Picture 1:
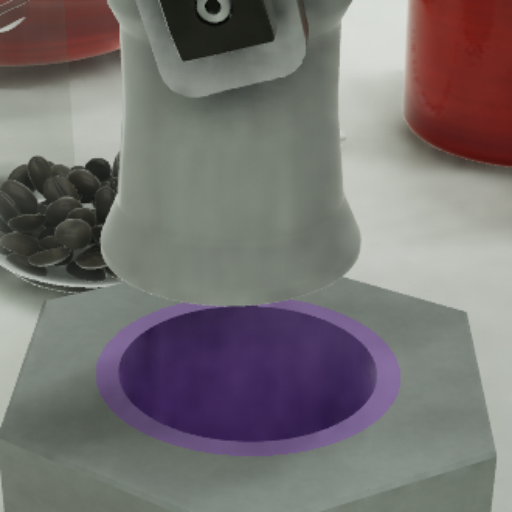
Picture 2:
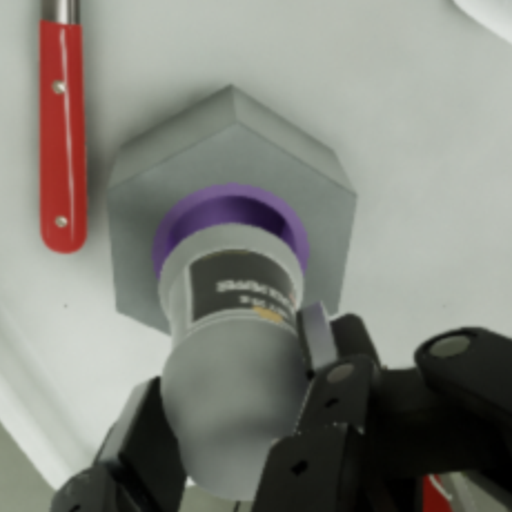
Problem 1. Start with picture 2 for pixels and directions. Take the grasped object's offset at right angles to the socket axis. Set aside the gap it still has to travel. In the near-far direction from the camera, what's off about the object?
It's too near the camera.

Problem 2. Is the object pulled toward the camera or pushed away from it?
pulled

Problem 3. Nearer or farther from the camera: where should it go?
farther

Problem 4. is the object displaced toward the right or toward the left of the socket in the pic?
toward the left

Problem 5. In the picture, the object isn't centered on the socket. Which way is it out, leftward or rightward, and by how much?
Leftward, 0.7 mm

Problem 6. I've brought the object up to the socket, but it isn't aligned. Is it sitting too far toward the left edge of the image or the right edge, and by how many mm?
The left edge, 0.7 mm
